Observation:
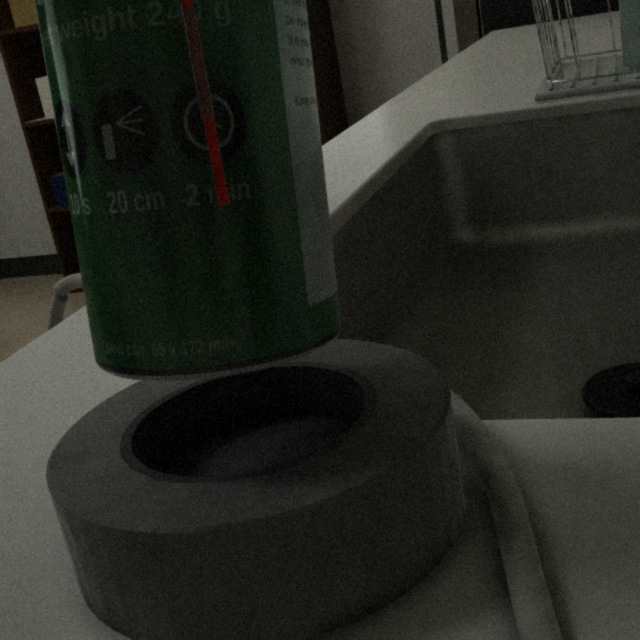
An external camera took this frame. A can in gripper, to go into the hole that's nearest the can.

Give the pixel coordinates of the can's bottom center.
(221, 349)
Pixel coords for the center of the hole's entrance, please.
(248, 415)
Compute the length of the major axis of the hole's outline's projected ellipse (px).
240
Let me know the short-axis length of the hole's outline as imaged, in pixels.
99
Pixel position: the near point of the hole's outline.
(261, 469)
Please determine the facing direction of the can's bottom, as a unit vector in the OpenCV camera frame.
[0.11, 0.97, 0.21]
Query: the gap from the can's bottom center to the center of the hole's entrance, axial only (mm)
22.3
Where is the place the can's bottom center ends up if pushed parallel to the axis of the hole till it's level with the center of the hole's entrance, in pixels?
(237, 423)
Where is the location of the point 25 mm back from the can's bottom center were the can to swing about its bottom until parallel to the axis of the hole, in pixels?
(201, 261)
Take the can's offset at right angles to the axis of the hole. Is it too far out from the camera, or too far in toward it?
Too far in toward the camera, 3.6 mm.
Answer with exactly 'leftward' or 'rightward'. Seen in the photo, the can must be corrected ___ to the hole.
rightward
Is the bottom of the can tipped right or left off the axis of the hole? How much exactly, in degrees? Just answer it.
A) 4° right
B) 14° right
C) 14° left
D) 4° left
D
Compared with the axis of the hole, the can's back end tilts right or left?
right
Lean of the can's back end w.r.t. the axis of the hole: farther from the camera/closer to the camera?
farther
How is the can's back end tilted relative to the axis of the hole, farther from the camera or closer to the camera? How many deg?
7° farther
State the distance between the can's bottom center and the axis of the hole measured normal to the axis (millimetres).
5.0
